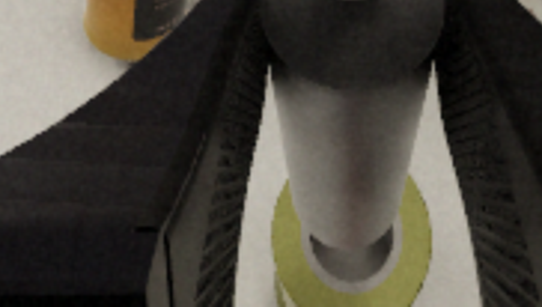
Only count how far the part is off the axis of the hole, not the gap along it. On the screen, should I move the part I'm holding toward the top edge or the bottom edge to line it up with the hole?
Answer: top
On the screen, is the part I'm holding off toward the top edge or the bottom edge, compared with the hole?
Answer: bottom
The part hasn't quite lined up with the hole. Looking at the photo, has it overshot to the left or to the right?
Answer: It has overshot to the left.
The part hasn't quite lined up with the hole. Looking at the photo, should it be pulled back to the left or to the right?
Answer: It should be pulled back to the right.
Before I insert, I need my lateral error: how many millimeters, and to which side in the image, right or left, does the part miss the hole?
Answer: 3.5 mm, left
